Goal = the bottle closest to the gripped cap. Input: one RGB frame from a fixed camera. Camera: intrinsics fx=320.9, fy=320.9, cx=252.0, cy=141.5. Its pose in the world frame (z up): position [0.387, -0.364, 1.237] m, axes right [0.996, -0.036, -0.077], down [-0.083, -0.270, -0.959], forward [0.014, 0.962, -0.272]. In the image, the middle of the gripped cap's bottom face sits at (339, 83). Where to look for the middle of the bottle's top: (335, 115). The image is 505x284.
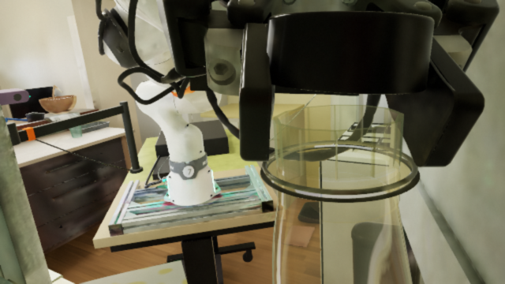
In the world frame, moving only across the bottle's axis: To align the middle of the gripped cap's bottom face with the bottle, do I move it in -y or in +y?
+y
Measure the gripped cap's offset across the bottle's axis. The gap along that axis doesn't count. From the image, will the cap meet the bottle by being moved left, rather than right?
Yes
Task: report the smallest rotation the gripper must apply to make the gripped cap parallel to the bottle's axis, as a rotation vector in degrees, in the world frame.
[-1, -6, 0]
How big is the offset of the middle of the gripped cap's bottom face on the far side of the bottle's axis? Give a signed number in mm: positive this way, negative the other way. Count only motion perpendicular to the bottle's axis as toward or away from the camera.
-1
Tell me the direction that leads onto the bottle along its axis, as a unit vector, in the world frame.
[0.00, 0.00, -1.00]
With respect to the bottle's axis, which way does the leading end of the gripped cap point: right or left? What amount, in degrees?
Left, 5.9 deg
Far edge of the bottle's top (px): (335, 104)
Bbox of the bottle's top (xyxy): [273, 104, 403, 131]
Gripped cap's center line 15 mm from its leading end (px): (345, 23)
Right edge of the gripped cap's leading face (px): (423, 87)
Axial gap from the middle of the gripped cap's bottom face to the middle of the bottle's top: 9 mm
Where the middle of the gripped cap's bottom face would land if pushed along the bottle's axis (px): (339, 116)
